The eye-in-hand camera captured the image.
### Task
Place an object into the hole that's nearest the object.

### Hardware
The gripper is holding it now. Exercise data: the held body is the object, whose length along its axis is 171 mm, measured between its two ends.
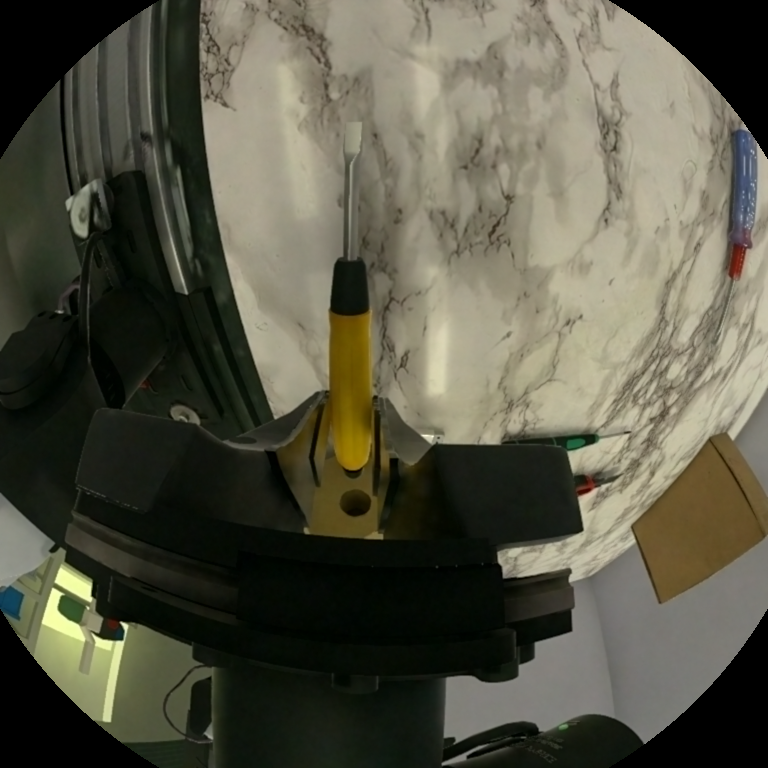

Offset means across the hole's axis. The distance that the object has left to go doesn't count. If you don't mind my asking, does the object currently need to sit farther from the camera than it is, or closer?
farther
